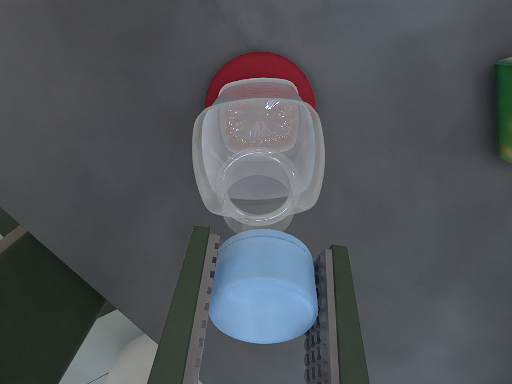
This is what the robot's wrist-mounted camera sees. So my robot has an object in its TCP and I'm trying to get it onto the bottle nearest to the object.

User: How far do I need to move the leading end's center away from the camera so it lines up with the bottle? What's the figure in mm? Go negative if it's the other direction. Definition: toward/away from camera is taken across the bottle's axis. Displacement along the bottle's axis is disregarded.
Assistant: -13.2
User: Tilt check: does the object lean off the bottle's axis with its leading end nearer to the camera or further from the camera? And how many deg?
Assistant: nearer, 12°
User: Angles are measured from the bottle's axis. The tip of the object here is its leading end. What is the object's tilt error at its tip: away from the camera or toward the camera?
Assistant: The tip is off by 12° toward the camera.
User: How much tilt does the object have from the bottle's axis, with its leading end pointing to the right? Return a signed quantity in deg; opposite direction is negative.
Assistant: 1
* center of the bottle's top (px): x=258, y=188
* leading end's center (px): x=263, y=264
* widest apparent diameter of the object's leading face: 98 px
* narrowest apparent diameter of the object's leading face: 66 px
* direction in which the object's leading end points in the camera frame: [0.03, -0.60, 0.80]
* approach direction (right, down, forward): [0.01, -0.41, 0.91]
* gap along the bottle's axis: 30.3 mm
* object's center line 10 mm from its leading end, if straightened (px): x=263, y=284
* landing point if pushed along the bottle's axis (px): x=262, y=218
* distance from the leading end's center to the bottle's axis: 13.3 mm
